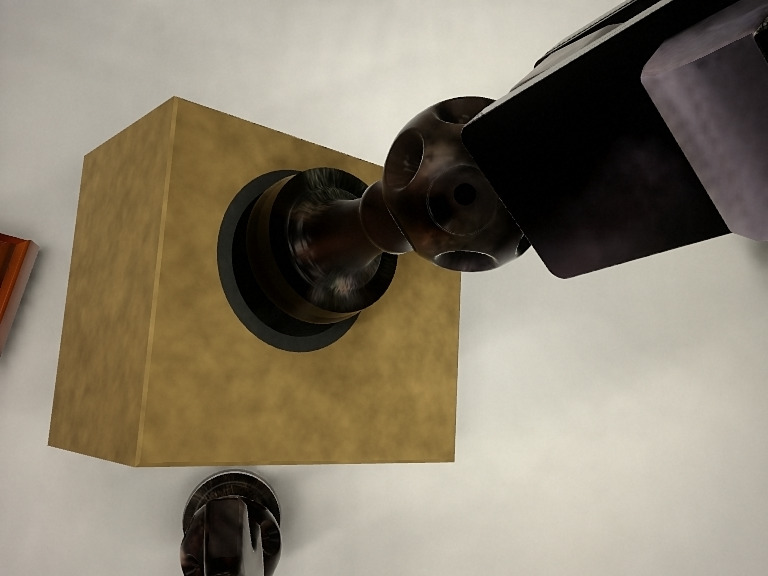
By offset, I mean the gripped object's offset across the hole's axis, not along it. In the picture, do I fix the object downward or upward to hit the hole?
Fix it downward in the picture.
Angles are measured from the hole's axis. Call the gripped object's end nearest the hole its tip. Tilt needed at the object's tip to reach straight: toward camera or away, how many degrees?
Toward, 4°
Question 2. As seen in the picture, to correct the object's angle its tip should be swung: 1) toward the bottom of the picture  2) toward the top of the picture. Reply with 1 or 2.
2
